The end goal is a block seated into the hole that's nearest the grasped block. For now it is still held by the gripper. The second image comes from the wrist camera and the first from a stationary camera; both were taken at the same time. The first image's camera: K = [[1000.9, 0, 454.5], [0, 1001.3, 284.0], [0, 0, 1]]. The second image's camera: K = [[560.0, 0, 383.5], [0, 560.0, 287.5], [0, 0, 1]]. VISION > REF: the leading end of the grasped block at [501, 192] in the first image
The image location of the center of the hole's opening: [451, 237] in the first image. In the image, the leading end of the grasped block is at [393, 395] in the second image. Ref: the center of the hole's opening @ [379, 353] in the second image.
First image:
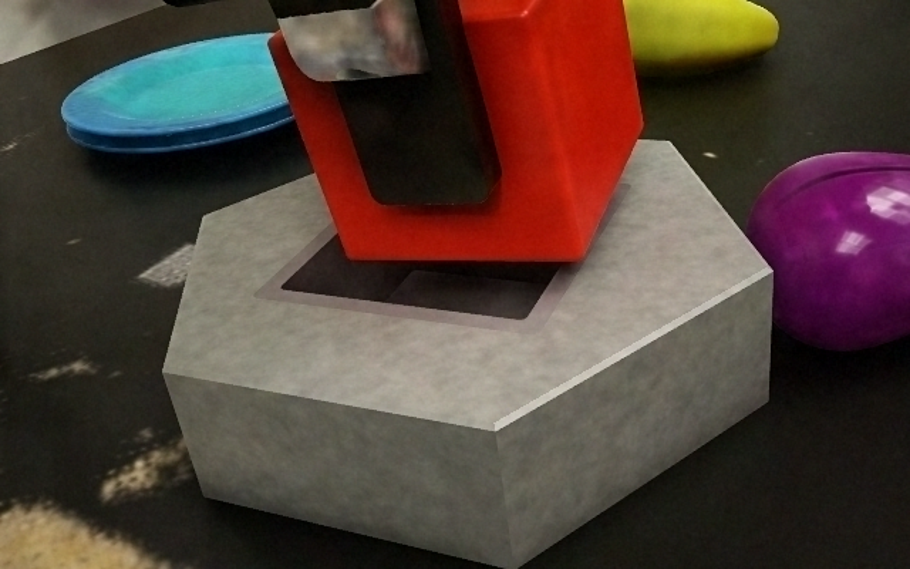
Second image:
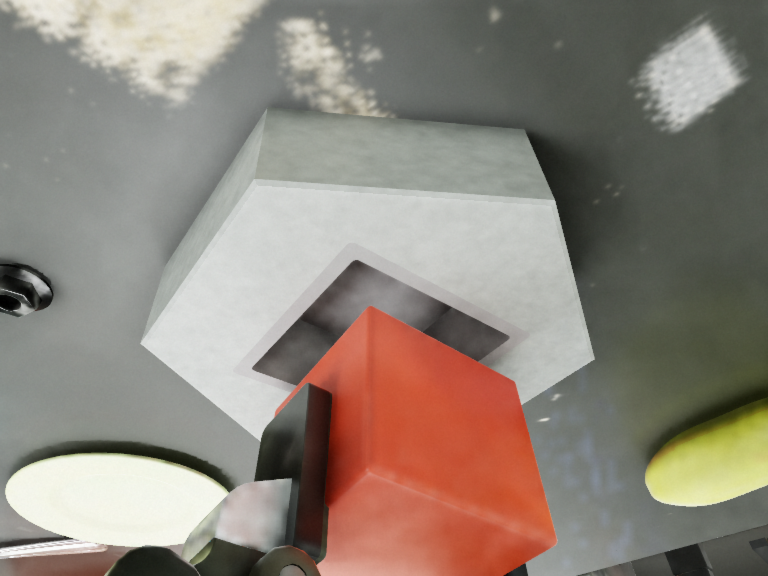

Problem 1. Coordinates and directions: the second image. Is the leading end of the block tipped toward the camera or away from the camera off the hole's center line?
Away
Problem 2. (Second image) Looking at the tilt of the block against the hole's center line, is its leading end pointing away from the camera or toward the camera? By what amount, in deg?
8 deg away
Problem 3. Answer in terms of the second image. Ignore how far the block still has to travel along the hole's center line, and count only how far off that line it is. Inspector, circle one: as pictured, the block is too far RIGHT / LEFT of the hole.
Right
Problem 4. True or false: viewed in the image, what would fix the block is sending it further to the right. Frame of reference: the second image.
False
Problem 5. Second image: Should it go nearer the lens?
Yes
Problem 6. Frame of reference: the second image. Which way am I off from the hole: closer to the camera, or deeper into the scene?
Deeper into the scene.
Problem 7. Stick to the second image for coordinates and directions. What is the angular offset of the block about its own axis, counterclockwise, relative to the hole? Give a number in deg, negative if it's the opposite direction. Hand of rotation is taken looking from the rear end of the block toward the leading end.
+1
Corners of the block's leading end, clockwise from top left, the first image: [439, 138], [645, 127], [583, 264], [346, 262]
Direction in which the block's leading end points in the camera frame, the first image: [0.25, 0.80, 0.54]
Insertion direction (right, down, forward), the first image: [0.13, 0.86, 0.50]
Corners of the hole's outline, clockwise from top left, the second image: [355, 258], [511, 337], [396, 421], [250, 369]
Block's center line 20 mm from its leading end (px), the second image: [395, 459]
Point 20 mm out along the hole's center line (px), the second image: [383, 421]
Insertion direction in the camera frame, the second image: [-0.05, -0.72, 0.69]
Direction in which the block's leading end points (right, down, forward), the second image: [-0.01, -0.62, 0.79]
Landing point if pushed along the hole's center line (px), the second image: [391, 378]
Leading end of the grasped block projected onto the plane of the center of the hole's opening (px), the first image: [504, 217]
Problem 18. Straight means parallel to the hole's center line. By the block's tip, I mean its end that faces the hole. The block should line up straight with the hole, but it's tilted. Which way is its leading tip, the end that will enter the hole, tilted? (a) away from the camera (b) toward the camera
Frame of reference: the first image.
a
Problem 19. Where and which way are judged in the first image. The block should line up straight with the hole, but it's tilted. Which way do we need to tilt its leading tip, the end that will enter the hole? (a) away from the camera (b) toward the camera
b
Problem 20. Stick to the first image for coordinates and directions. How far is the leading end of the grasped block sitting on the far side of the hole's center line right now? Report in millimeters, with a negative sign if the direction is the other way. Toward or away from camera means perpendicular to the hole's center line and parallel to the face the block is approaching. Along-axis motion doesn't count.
+5.5
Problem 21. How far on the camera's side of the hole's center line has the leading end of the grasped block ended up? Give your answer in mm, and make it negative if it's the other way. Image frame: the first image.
-5.5
